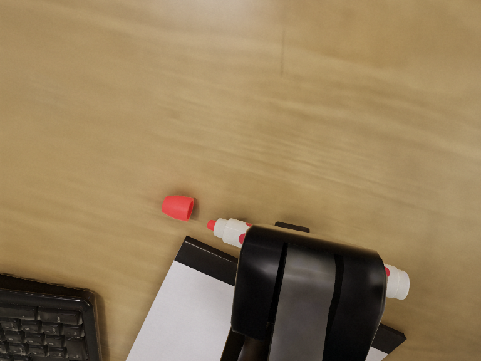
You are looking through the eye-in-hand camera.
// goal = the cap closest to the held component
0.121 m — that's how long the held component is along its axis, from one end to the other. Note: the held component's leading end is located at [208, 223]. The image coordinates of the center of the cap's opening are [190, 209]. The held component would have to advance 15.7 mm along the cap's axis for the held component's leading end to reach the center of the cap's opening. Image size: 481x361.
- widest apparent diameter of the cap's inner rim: 19 px
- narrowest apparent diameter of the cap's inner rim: 3 px
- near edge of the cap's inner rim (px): [188, 209]
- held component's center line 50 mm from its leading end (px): [277, 245]
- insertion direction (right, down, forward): [-0.98, -0.22, 0.00]
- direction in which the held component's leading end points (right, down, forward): [-0.92, -0.22, 0.31]
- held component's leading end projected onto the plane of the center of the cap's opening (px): [186, 219]
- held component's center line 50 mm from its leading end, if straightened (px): [277, 239]
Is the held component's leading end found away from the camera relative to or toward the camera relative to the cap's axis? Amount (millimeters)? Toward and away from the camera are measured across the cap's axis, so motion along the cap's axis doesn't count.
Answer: Hard to tell from this view: somewhere between 7.0 mm toward and 9.0 mm away. I'd look again from closer, or from another side.
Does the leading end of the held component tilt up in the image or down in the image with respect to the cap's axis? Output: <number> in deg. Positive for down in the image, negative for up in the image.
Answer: -4
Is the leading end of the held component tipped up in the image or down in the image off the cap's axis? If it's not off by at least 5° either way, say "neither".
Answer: neither
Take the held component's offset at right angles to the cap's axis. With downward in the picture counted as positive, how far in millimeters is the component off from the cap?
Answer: +6.8 mm
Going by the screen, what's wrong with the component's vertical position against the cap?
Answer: It's low
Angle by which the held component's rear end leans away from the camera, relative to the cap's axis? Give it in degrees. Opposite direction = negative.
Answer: -18
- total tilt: 18°
